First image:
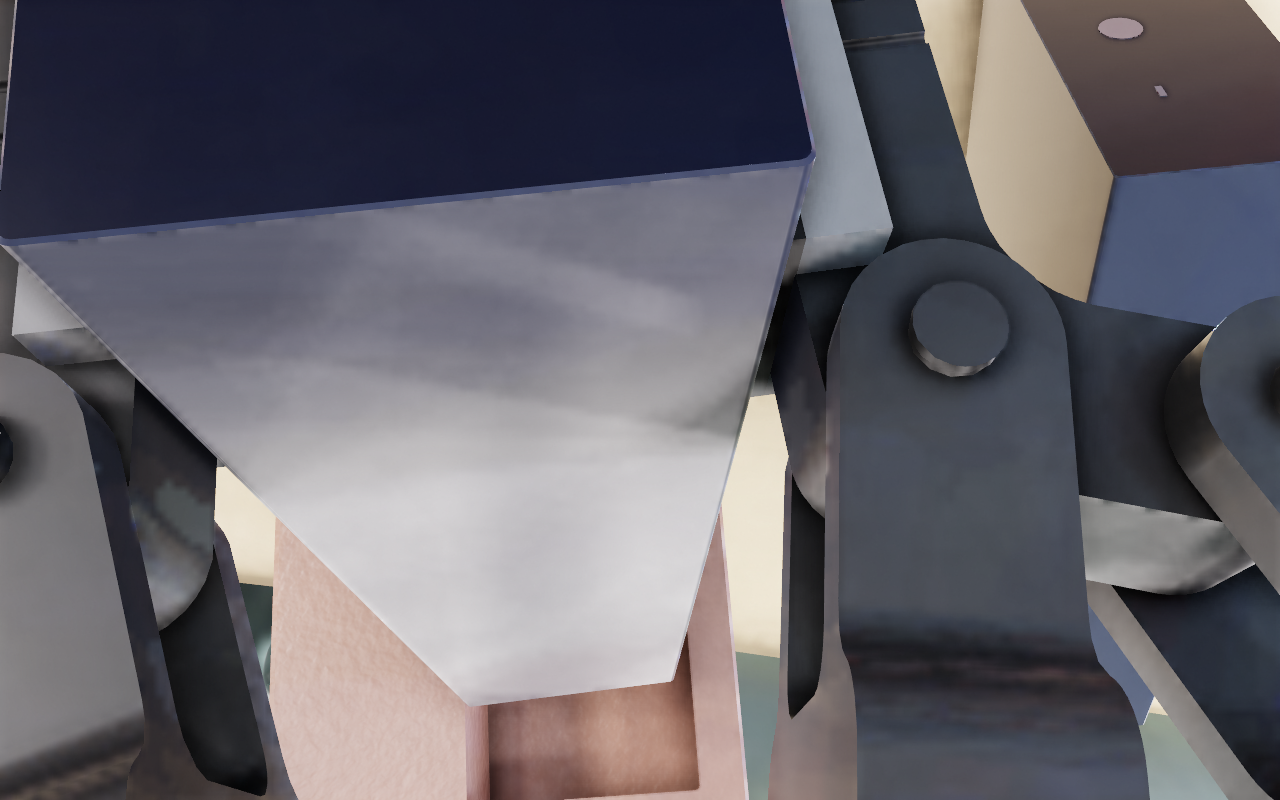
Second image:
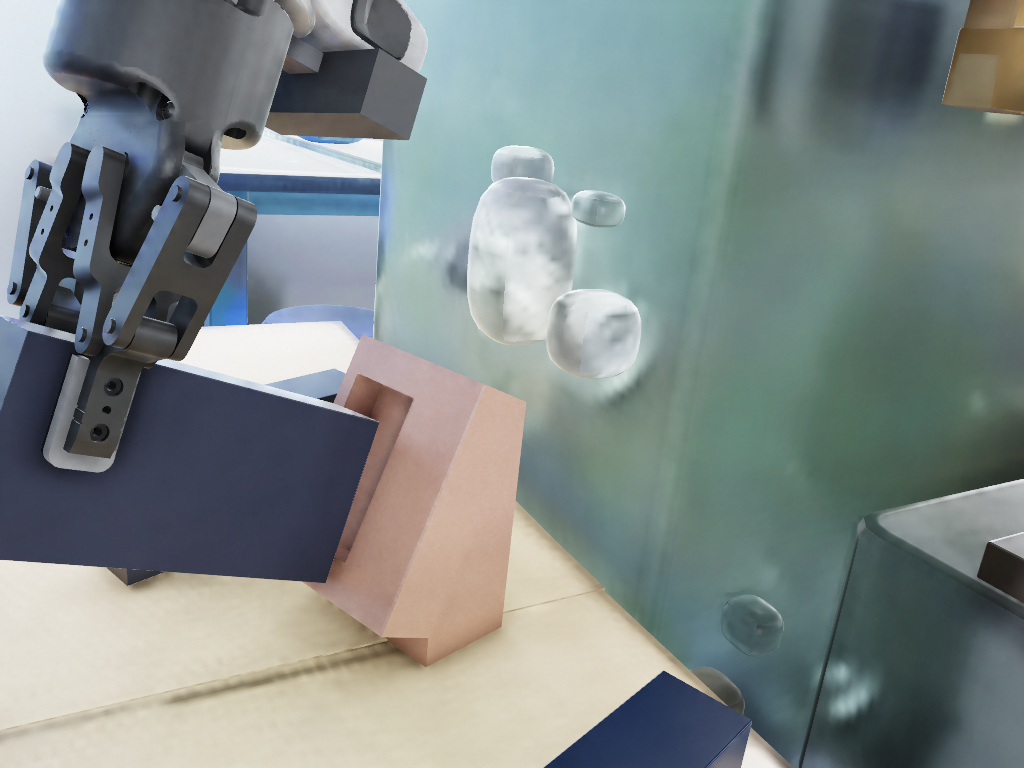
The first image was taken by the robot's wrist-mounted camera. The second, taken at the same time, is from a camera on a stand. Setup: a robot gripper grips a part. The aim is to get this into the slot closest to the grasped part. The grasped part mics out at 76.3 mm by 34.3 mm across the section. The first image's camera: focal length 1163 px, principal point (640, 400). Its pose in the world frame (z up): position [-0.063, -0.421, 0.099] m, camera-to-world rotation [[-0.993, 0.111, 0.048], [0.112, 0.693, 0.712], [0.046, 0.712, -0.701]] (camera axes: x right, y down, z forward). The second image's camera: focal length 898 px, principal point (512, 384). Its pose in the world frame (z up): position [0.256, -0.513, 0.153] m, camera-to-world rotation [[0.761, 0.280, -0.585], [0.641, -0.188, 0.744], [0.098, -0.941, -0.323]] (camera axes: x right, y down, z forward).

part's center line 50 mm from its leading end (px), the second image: (238, 475)
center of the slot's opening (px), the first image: (570, 558)
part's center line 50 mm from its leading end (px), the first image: (526, 362)
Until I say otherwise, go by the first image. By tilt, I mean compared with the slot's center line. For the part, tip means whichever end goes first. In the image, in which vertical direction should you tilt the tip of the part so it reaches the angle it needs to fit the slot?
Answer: Up
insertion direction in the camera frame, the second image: [0.54, 0.24, 0.81]
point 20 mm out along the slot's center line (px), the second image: (321, 458)
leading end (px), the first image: (549, 475)
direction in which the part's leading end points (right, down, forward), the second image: [0.62, 0.22, 0.75]
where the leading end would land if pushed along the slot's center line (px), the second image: (343, 493)
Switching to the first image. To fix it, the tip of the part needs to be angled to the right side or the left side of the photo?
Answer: It needs to be angled to the right side.
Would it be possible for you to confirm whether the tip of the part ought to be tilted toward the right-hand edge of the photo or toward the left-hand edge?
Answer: It ought to be tilted toward the right-hand edge.
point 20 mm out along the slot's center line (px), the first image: (554, 535)
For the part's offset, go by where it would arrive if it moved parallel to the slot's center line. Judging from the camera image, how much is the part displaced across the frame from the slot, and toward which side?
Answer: 3.0 mm toward the left
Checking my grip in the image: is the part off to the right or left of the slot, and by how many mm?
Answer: Left, 3.0 mm
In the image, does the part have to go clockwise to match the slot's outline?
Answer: Yes.
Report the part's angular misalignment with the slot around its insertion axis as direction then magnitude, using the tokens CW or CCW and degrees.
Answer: CCW 3
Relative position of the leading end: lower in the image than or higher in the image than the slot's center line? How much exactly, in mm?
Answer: higher, 13.4 mm
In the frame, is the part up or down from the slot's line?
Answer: It's up from the line in the frame.
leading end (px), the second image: (330, 491)
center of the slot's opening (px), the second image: (351, 465)
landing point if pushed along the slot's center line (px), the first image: (556, 486)
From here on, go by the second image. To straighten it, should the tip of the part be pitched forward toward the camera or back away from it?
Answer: The tip should be pitched back away from the camera.
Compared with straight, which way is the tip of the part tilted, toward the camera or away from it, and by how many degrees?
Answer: Toward the camera, 6°
